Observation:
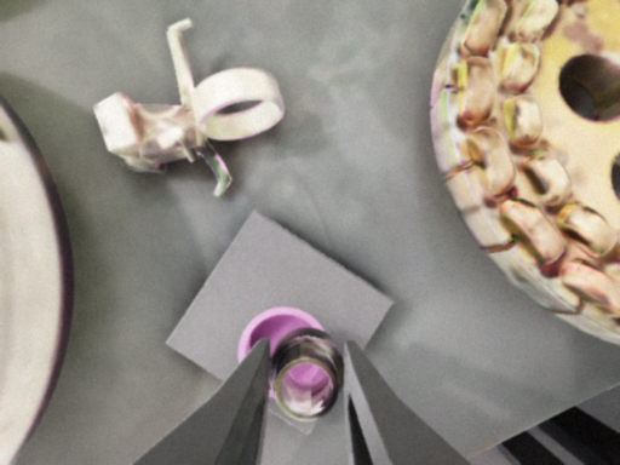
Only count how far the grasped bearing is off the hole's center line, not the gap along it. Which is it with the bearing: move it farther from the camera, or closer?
Move it farther from the camera, 2.2 mm.
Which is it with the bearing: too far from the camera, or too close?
Too close to the camera, 2.2 mm.
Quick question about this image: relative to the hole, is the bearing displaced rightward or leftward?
It's displaced rightward.
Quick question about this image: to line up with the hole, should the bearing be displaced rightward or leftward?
It should be displaced leftward.
